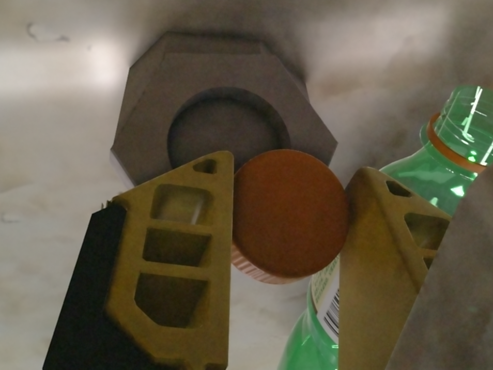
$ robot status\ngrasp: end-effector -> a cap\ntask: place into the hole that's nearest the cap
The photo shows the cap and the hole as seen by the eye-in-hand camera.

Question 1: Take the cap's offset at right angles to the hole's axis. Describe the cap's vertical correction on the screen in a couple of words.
Move it up

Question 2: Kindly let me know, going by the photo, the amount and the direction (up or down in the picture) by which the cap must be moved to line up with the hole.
Up, 18.5 mm
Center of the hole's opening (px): (230, 145)
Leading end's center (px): (276, 220)
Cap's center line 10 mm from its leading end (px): (287, 212)
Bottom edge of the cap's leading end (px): (276, 284)
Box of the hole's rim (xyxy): [167, 86, 290, 207]
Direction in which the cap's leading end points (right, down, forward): [-0.24, 0.33, 0.91]

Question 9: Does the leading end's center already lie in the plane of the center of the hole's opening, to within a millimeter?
Yes
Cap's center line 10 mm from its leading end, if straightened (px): (287, 213)
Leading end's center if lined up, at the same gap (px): (231, 144)
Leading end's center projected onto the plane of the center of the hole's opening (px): (275, 221)
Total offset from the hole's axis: 21.8 mm
